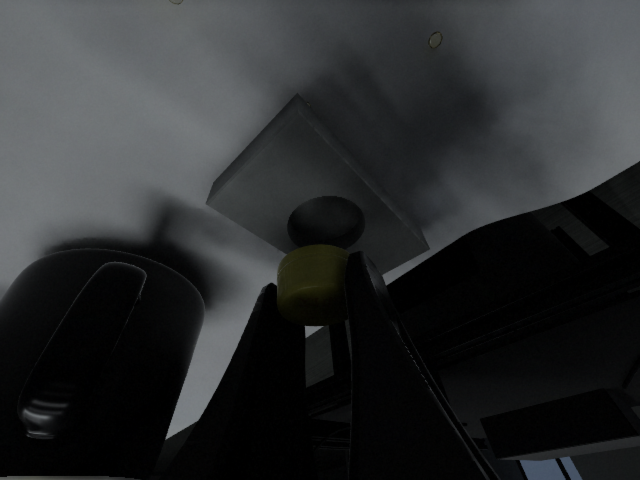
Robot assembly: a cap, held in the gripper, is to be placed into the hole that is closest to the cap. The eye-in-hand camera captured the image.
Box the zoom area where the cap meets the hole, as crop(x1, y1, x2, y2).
crop(230, 150, 430, 350)
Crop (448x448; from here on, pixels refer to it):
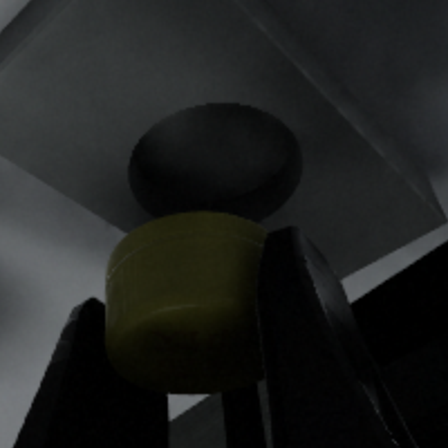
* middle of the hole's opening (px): (216, 174)
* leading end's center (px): (196, 270)
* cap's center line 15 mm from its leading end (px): (201, 346)
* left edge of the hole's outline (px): (129, 183)
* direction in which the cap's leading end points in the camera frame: [-0.06, -0.73, 0.68]
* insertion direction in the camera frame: [-0.07, -0.71, 0.70]
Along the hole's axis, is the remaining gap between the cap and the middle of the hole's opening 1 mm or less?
no
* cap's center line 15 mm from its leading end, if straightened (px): (201, 345)
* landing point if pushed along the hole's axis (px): (189, 187)
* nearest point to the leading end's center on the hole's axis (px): (226, 257)
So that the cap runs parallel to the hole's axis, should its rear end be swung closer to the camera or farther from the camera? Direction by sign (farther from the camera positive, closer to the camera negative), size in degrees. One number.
-1
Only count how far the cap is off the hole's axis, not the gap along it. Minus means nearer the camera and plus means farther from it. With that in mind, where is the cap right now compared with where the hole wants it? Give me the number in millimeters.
+2.7 mm
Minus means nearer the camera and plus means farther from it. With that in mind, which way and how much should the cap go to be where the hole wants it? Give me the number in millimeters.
-2.7 mm
